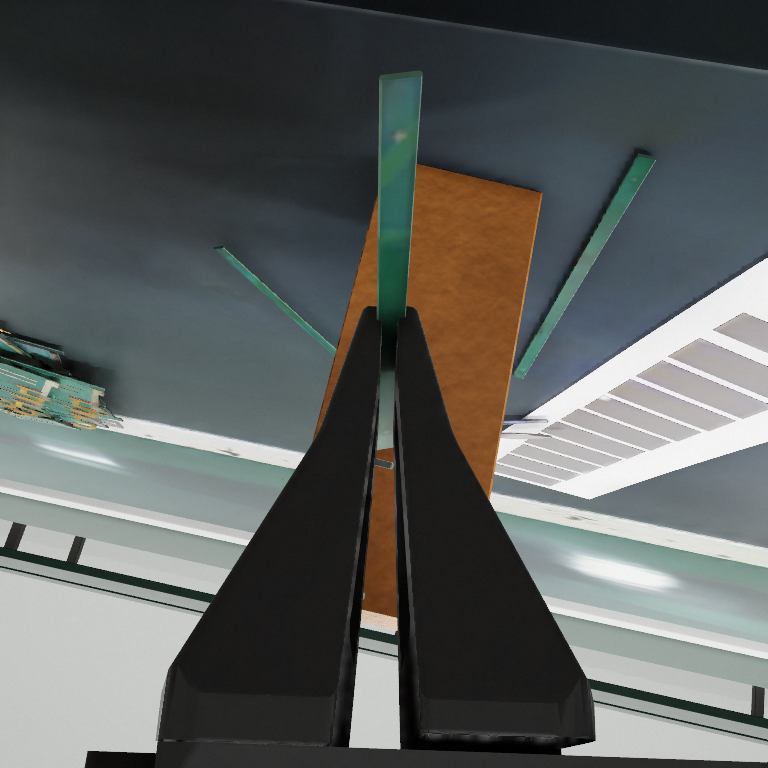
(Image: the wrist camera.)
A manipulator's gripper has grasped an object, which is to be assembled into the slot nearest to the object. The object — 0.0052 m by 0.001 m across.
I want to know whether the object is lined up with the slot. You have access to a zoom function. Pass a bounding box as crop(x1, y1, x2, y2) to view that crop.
crop(340, 400, 440, 500)
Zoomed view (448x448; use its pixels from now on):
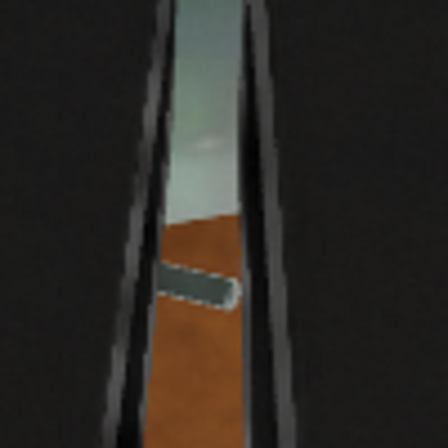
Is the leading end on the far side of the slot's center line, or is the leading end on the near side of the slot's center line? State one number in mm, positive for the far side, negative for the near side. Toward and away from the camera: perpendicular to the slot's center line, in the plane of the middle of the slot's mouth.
-0.1
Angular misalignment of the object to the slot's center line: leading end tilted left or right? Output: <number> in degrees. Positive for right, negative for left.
6
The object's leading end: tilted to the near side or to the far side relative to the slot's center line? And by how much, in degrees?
Near side, 7 degrees
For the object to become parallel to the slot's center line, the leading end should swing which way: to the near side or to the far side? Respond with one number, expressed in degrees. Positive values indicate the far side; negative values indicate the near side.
7
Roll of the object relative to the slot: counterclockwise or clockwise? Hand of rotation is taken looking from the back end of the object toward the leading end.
Counterclockwise
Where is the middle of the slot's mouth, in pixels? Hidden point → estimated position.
(184, 283)
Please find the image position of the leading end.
(205, 209)
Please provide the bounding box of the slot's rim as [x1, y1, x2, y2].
[132, 258, 236, 308]
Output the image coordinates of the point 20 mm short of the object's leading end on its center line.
(212, 43)
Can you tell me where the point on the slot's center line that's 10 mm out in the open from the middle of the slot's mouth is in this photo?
(198, 238)
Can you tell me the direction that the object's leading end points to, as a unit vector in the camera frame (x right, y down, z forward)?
[-0.01, 0.47, 0.88]
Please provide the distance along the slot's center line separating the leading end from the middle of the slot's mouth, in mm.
16.1 mm
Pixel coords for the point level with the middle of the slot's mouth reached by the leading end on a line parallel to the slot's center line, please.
(182, 284)
